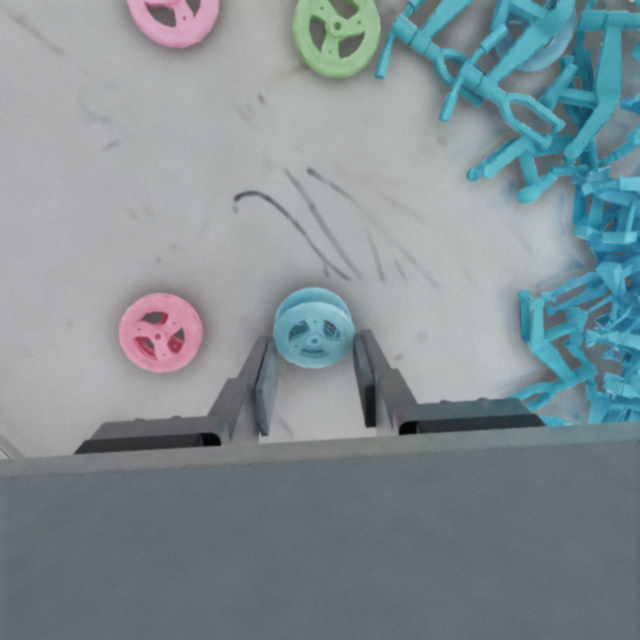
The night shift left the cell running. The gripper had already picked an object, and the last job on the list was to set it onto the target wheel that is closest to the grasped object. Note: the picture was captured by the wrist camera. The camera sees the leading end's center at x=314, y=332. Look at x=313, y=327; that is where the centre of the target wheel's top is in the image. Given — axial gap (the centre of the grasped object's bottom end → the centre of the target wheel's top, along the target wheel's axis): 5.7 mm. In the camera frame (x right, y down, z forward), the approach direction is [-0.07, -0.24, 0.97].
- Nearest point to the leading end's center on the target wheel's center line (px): x=314, y=331
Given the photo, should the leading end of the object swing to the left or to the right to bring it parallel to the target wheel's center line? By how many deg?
7 deg left
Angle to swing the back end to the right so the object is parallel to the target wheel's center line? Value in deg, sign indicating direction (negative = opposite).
7
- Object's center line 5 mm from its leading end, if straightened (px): x=315, y=336
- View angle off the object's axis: 40 deg
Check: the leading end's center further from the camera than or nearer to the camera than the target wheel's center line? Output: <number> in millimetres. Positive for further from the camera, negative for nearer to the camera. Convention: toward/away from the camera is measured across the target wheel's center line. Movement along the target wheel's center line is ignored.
0.5
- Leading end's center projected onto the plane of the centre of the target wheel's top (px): x=313, y=328
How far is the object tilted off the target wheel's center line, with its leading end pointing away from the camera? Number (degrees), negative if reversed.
-23
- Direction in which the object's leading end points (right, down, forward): [-0.03, -0.62, 0.79]
